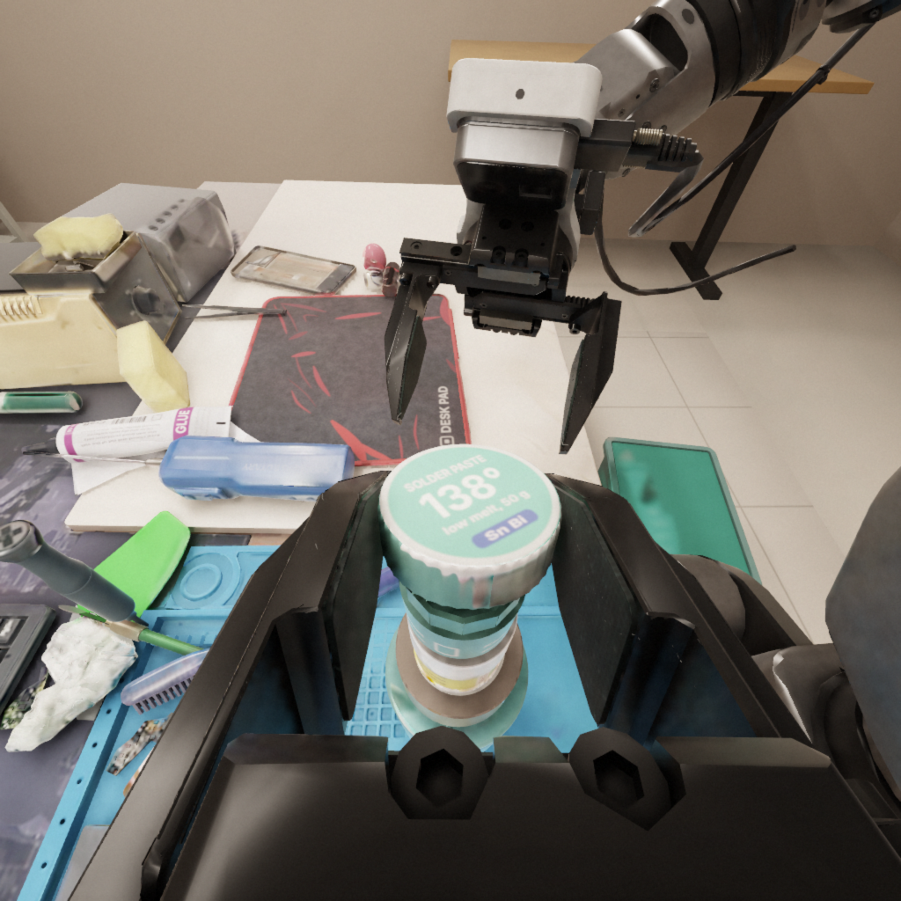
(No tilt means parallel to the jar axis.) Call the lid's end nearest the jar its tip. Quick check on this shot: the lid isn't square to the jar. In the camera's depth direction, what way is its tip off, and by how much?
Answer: Toward the camera, 15.2°

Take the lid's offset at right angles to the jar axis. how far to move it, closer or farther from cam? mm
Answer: farther, 1.7 mm

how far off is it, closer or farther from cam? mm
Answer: closer, 1.7 mm

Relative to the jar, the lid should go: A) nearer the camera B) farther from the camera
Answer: B
